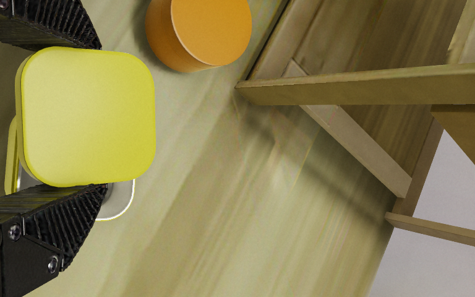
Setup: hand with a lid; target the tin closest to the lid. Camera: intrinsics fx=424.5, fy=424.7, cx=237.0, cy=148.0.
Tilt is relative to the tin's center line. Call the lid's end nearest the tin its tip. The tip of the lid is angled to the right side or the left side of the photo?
It is angled to the left side.

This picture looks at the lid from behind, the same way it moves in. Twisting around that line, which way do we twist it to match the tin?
Clockwise.

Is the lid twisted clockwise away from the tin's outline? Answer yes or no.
No

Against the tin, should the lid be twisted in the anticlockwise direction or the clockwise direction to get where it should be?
clockwise

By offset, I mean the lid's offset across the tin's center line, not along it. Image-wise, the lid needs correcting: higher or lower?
Lower

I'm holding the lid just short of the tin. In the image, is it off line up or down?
up

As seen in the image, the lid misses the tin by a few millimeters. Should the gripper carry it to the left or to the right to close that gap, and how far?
To the right, 1.3 mm

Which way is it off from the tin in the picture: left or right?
Left
